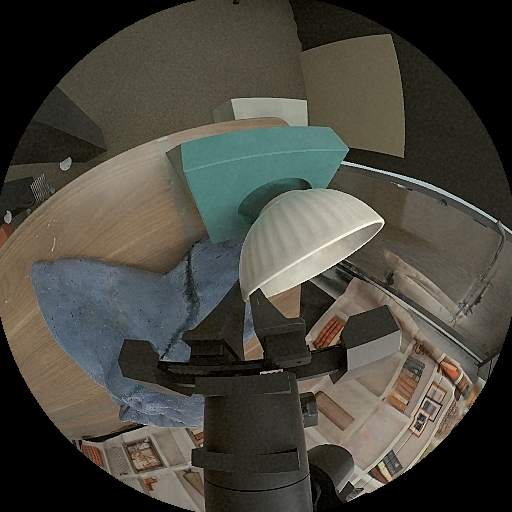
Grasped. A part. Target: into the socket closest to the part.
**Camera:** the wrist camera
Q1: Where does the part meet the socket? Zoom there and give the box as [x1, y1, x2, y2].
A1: [210, 130, 390, 310]
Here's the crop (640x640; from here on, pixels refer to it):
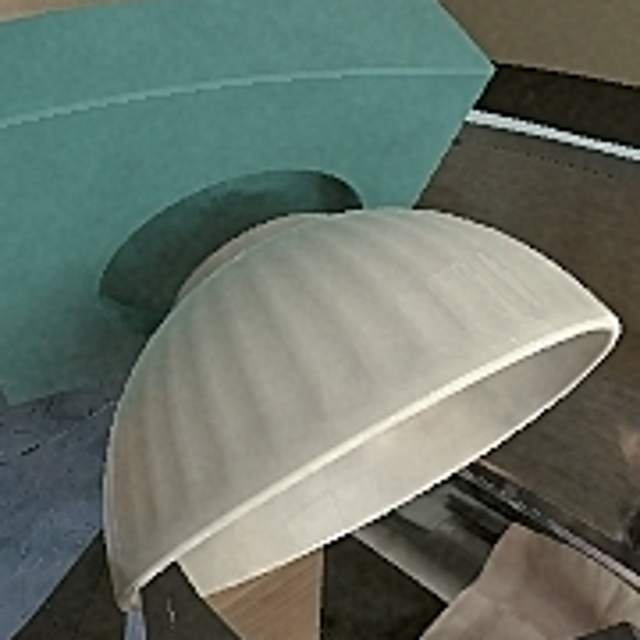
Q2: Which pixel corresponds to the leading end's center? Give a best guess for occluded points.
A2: [262, 284]
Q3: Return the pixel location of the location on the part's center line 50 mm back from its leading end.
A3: [353, 437]
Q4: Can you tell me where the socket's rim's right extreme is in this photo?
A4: [364, 212]
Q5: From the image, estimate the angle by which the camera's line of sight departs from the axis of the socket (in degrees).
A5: 61°
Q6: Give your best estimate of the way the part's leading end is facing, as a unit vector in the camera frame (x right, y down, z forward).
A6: [-0.41, -0.86, 0.32]
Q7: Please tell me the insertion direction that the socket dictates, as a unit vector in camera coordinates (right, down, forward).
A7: [-0.31, -0.91, 0.27]
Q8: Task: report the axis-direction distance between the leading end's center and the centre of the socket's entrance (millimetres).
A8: 8 mm
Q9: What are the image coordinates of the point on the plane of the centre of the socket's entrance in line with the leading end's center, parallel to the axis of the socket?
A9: [252, 260]
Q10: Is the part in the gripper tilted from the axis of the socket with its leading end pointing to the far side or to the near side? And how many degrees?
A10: Far side, 1°
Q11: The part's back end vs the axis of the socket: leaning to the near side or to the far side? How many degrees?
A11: Near side, 1°
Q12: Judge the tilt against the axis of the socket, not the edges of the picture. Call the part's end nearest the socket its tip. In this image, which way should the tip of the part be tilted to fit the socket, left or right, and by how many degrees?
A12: Right, 7 degrees
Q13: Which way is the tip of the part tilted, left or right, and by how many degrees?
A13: Left, 7 degrees
